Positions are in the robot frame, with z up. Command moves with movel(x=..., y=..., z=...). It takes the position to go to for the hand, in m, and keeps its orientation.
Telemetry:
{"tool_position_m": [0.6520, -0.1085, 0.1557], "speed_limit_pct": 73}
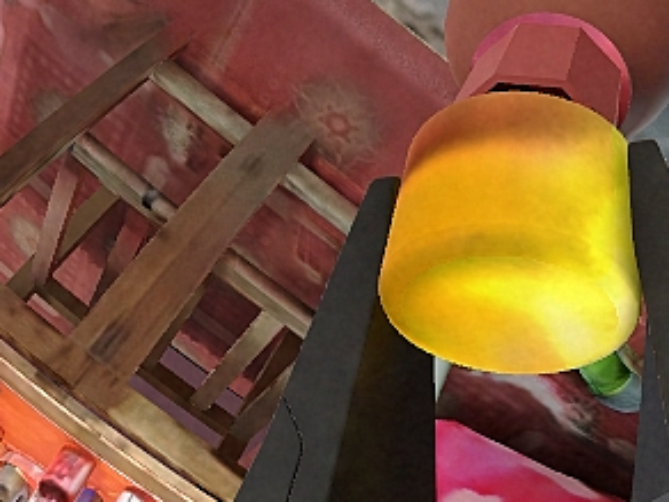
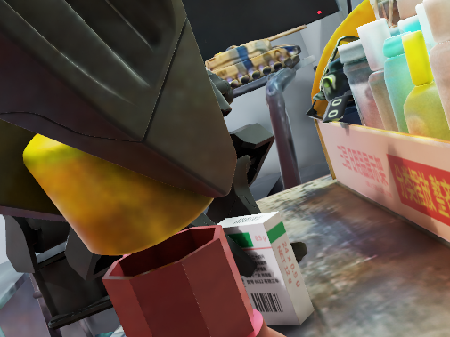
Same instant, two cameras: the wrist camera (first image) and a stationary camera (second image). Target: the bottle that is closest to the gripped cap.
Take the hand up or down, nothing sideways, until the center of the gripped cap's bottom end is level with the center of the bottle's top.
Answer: movel(x=0.6520, y=-0.1085, z=0.1467)
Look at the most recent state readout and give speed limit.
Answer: 73%
